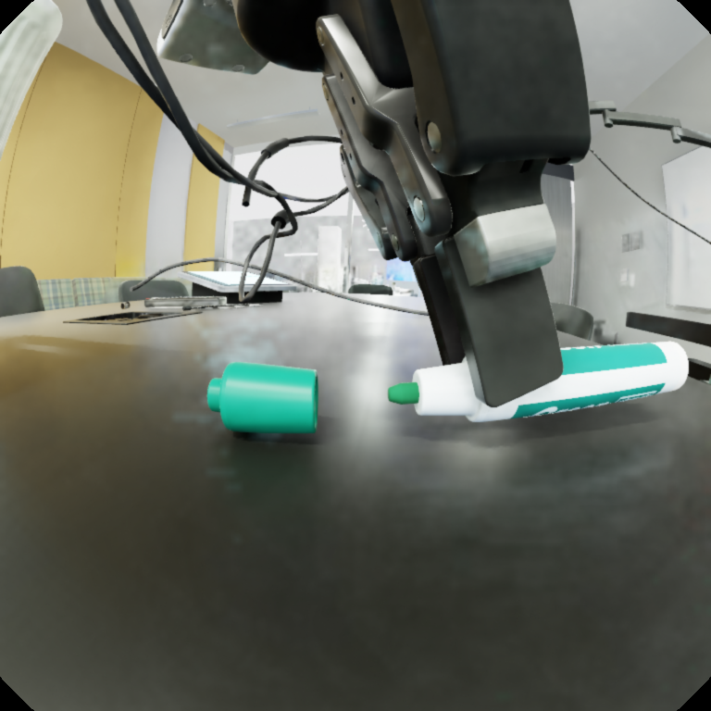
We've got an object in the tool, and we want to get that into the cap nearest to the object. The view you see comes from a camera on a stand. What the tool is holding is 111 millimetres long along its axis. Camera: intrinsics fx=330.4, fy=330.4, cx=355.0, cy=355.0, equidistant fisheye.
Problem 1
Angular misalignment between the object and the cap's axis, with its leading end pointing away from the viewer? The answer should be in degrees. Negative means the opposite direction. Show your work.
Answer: If it were straight, the object would be seen about 98° from end-on
It's seen about 98° from end-on
Its back end leans 98 - 98 = 0°
Final answer: 0

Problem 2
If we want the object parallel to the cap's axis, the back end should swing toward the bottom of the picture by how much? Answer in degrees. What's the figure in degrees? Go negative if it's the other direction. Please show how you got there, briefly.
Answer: Leading end at [388, 394]
50 mm back along its center line: [559, 379]
If it were straight, that would be at [560, 394]
The difference has a component of 14.4 px toward the top of the picture
At about 3.54 px/mm, that's 14.4 / 3.54 = 4.1 mm
Its back end leans asin(4.1 / 50) = 5° that way, so its leading end points toward the bottom of the picture
Final answer: 5

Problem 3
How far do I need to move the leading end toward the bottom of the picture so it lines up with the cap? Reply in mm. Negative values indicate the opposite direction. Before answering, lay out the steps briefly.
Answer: Leading end at [388, 394], cap at [316, 401]
Gap along the axis ≈ 17.4 mm
Pushed straight in, it lands at [315, 392]
Its miss has a component of 9.1 px toward the top of the picture
Scale that way ≈ 4.11 px/mm
Offset = 9.1 / 4.11 = 2.2 mm
Final answer: 2.2

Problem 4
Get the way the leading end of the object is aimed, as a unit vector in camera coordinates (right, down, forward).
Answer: [-1.00, 0.05, -0.05]

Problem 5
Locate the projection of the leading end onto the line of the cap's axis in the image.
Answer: [385, 403]
